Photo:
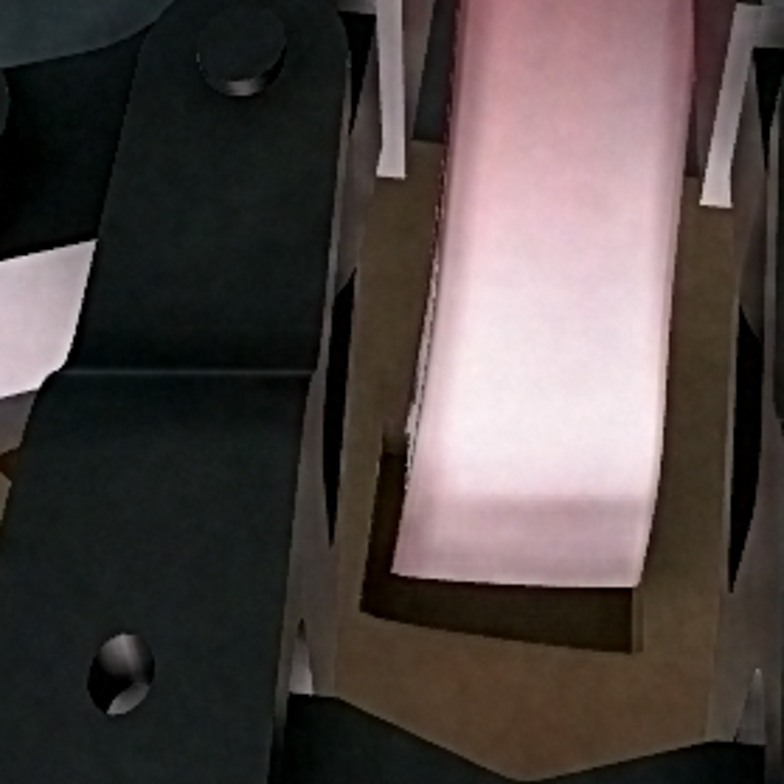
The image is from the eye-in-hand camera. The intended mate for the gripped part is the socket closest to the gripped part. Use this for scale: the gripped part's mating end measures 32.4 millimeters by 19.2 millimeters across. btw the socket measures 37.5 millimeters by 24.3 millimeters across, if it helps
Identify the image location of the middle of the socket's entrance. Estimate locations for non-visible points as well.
[506, 531]
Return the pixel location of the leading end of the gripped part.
[516, 502]
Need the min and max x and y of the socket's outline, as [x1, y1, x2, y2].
[355, 416, 643, 658]
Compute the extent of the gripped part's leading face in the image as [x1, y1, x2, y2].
[391, 420, 638, 591]
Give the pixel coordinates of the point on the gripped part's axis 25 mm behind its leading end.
[524, 413]
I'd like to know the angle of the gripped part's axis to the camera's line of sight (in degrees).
22
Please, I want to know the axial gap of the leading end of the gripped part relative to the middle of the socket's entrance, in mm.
4.4
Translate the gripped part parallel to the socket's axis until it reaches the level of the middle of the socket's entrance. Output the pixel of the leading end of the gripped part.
[513, 516]
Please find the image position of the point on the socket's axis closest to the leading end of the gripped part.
[509, 517]
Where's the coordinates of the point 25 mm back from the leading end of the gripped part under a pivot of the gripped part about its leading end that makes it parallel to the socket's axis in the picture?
[535, 412]
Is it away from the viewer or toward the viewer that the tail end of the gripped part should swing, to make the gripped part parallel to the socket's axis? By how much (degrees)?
1° away
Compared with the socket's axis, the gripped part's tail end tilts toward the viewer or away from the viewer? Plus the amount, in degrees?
1° toward
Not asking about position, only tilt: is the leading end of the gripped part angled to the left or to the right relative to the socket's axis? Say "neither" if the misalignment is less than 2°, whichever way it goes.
right
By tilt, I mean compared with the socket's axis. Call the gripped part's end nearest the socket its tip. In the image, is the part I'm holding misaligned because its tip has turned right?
Yes
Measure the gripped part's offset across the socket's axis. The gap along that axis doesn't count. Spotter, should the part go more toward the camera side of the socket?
Yes
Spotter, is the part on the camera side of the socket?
No
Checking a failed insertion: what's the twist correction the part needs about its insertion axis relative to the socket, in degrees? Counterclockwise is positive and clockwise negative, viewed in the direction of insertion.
-3°
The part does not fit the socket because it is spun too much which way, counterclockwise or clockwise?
counterclockwise
